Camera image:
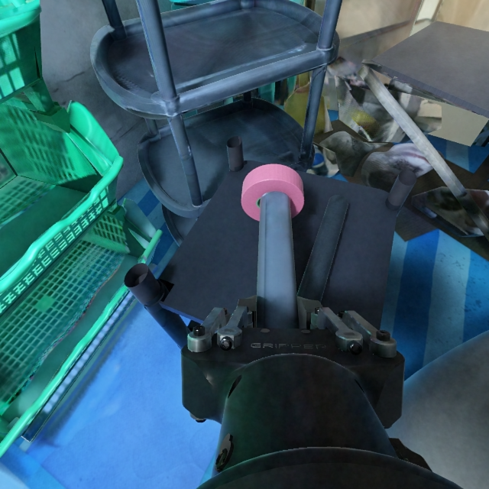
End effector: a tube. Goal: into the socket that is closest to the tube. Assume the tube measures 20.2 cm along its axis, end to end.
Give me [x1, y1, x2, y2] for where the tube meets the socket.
[220, 150, 380, 310]
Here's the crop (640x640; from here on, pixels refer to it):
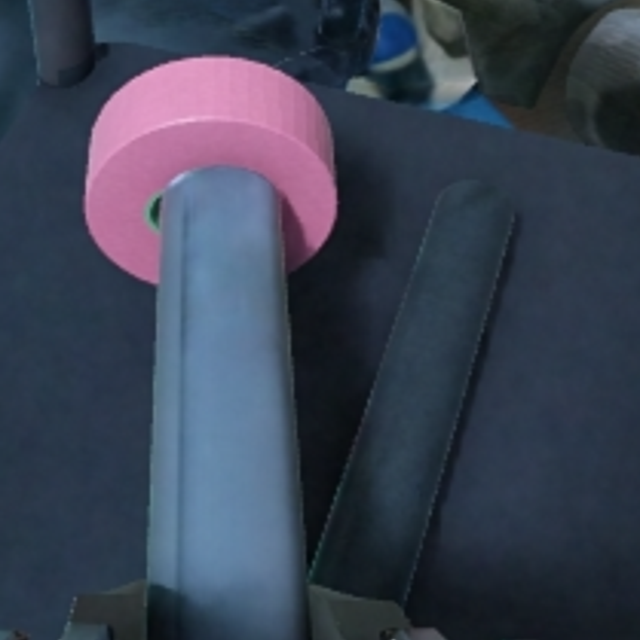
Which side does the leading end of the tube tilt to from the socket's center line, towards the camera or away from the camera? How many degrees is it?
away, 9°
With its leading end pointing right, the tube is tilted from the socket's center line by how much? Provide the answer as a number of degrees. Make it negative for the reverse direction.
-1
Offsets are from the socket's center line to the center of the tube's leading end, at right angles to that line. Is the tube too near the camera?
Yes
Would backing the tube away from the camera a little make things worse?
No
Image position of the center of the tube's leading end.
(220, 199)
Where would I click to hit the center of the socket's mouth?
(209, 214)
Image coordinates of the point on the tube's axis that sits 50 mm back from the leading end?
(222, 319)
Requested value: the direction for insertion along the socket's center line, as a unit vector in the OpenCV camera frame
[0.06, -0.81, 0.58]
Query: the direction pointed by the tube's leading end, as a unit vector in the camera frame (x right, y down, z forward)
[0.07, -0.72, 0.69]
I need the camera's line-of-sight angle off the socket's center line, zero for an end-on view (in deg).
46°
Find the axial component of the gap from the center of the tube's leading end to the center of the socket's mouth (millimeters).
5 mm
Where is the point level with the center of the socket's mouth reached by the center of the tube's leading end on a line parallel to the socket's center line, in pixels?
(220, 188)
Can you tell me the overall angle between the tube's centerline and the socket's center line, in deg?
9°
